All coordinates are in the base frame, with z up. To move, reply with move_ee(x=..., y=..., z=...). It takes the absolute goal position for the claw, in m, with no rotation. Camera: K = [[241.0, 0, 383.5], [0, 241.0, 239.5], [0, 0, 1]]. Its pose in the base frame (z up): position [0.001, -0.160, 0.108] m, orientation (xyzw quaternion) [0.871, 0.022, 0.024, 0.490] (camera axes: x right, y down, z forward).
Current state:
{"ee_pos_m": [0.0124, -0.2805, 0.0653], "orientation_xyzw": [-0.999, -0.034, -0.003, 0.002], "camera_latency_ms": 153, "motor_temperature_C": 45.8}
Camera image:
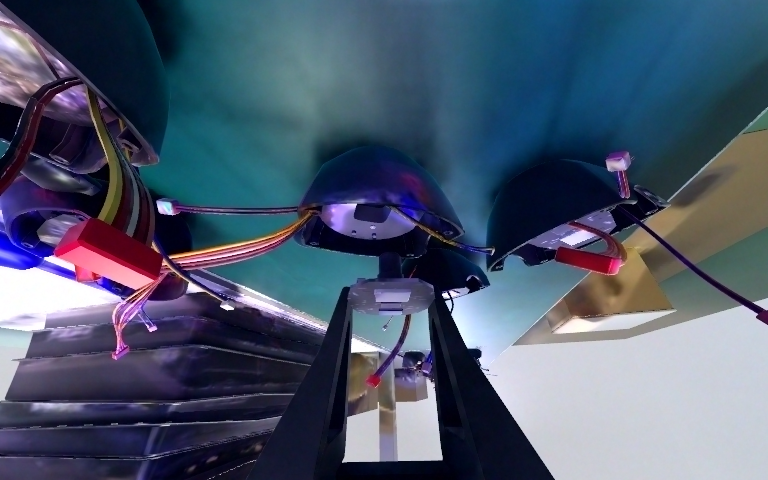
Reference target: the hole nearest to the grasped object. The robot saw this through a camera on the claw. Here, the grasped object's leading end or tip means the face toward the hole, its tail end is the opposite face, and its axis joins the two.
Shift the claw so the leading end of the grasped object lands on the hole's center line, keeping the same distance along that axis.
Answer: move_ee(x=0.0030, y=-0.2814, z=0.0653)
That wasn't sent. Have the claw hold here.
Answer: move_ee(x=0.0124, y=-0.2805, z=0.0653)
